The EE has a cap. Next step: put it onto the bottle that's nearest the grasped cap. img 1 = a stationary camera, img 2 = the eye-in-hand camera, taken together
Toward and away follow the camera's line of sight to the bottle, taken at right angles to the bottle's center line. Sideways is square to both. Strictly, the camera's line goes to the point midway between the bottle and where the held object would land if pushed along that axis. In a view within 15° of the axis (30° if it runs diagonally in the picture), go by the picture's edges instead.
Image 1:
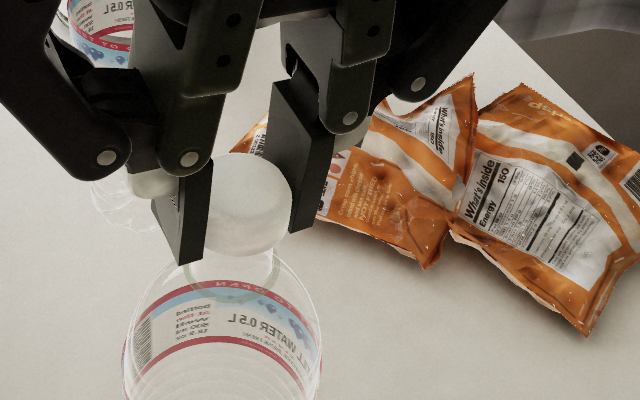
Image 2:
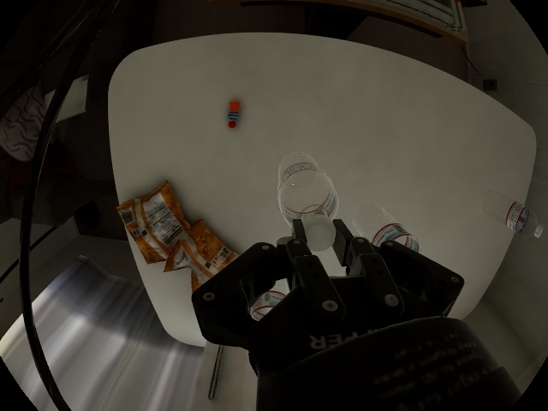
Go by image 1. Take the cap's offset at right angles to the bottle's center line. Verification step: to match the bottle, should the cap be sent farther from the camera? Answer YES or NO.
NO

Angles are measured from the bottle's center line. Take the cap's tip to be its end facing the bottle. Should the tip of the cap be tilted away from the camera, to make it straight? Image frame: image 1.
No

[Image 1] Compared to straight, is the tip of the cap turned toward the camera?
No

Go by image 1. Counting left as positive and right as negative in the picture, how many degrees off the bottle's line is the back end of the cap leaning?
-2°

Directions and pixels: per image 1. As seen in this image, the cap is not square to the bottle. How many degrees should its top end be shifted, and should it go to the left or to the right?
2 degrees, to the left

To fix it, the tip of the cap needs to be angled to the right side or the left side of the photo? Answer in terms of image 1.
It needs to be angled to the right side.
